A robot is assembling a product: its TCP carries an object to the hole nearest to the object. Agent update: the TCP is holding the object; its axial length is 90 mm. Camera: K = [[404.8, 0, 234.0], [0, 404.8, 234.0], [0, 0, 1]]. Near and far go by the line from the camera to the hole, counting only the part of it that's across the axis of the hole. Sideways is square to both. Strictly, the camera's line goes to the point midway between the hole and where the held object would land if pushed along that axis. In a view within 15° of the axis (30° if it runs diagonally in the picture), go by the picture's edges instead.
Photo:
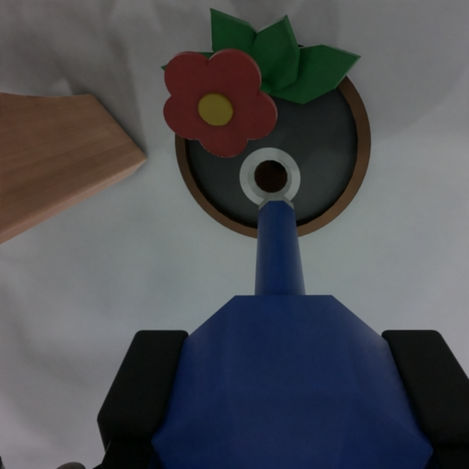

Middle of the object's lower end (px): [275, 206]
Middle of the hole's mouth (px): [269, 178]
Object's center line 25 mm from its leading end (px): [277, 248]
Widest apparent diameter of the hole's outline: 42 px
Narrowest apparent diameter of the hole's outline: 40 px
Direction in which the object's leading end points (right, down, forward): [0.07, -0.47, 0.88]
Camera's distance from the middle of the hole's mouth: 14.7 cm
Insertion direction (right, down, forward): [0.25, -0.39, 0.89]
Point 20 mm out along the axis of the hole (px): [258, 195]
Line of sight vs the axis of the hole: 18 degrees
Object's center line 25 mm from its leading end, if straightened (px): [259, 239]
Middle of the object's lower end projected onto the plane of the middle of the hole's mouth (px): [287, 183]
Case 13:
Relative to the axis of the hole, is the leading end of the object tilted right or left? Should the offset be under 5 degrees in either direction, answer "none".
Left
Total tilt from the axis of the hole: 11 degrees
